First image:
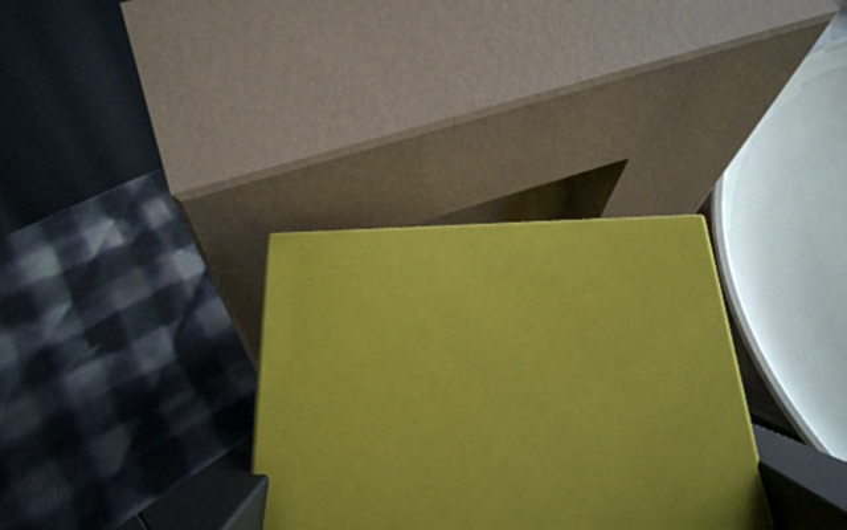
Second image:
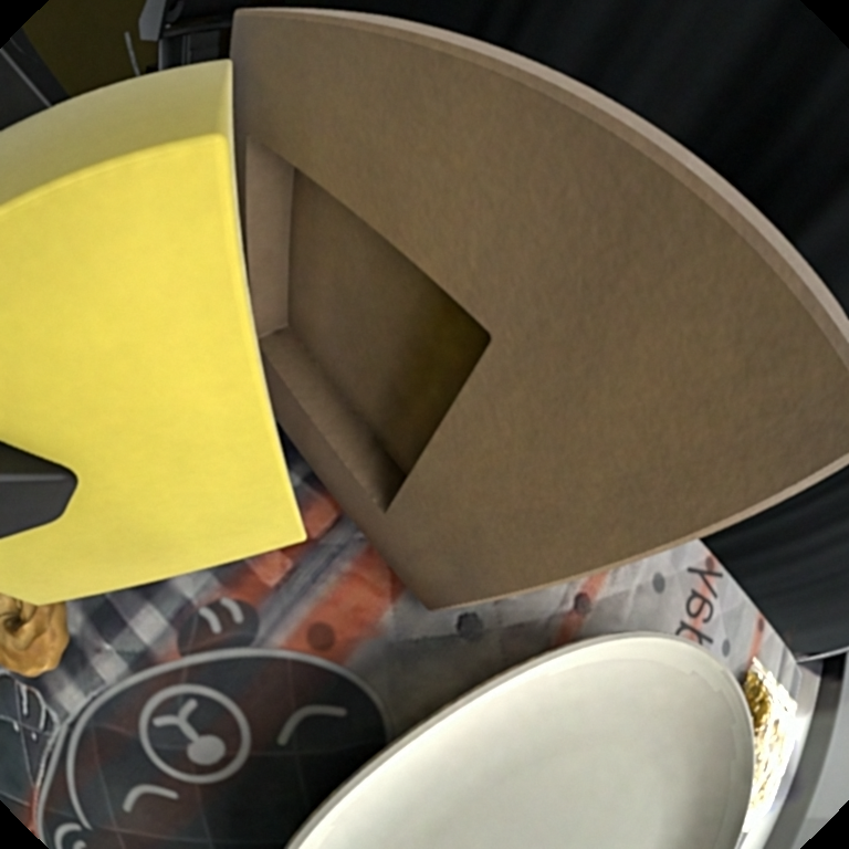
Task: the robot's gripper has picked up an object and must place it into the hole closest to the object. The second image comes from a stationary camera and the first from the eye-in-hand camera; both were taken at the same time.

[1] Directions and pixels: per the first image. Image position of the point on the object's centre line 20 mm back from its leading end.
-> (484, 421)

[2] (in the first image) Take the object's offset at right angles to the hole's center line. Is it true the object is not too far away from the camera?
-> Yes

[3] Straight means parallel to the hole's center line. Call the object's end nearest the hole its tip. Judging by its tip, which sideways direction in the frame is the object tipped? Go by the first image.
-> Right

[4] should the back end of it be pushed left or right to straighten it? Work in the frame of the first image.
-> right

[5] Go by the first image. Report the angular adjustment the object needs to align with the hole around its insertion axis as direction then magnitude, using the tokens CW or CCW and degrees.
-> CW 5

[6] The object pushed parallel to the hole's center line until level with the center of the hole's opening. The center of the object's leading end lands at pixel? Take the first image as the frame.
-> (451, 249)

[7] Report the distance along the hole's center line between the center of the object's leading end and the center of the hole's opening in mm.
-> 11.4 mm

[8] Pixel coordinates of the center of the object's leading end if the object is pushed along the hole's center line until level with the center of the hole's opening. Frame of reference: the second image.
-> (313, 259)

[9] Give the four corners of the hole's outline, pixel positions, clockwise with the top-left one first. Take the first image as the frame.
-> (293, 260), (630, 157), (555, 306), (324, 386)

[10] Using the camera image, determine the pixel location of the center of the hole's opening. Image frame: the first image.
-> (455, 289)

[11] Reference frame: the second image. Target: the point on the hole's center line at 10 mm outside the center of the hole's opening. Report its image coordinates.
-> (268, 363)

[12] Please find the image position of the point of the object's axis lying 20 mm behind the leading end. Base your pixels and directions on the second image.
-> (120, 316)

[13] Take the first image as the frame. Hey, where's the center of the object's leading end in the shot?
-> (476, 304)

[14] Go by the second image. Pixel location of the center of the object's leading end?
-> (247, 283)

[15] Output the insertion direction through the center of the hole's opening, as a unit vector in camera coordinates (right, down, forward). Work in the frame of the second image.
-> [0.72, -0.48, 0.51]

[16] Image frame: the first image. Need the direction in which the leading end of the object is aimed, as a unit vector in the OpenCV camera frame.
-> [-0.03, -0.91, 0.42]

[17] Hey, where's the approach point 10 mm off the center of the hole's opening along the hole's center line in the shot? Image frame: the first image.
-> (474, 332)

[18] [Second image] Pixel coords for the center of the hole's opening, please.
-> (314, 340)
